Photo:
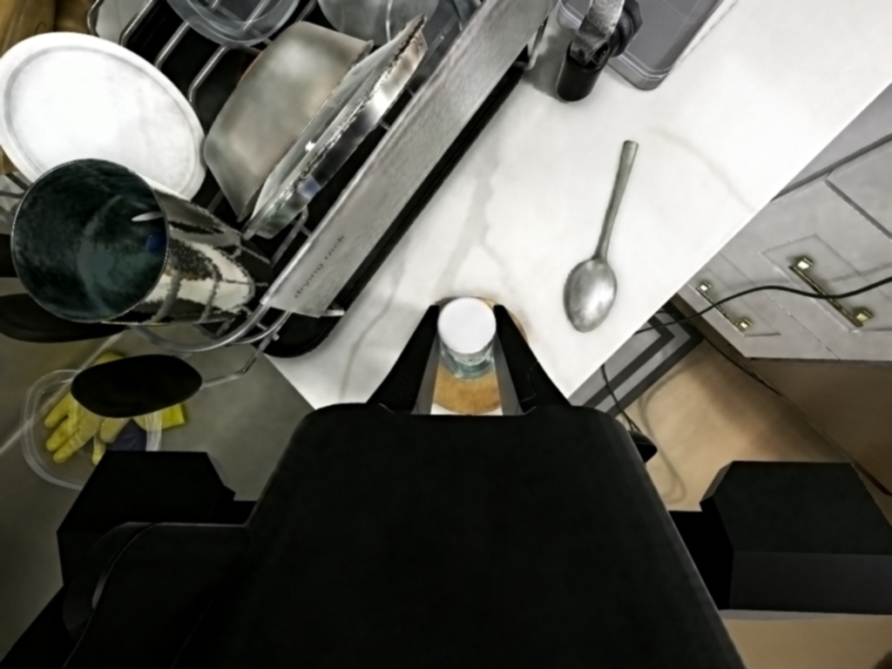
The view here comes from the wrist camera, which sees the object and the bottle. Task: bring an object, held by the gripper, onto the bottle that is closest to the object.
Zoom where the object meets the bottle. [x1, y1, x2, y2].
[420, 280, 520, 380]
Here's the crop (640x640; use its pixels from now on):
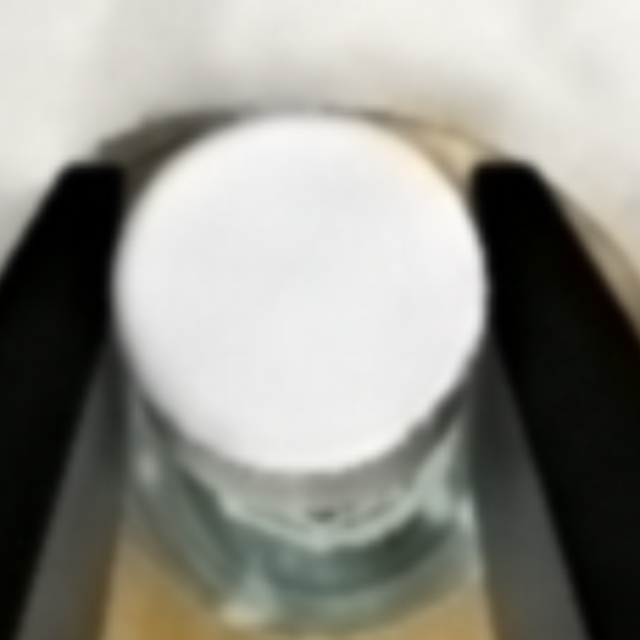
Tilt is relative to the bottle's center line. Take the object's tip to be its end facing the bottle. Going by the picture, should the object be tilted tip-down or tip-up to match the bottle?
tip-up
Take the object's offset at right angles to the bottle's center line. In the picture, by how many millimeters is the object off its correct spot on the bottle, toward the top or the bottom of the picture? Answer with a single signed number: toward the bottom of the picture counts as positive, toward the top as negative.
-4.9 mm
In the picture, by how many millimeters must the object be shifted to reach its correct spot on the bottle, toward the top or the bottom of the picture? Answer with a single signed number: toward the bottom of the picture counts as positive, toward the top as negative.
+4.9 mm
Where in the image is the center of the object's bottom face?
(301, 346)
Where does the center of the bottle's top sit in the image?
(317, 419)
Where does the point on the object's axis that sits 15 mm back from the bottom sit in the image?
(298, 306)
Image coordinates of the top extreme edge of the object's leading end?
(301, 182)
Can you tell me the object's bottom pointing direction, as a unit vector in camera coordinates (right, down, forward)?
[0.07, 0.17, 0.98]
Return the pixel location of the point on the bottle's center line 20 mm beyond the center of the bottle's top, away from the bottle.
(314, 415)
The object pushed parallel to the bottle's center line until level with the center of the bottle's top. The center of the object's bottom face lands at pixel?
(302, 348)
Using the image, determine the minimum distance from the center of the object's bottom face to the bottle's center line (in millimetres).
5.0
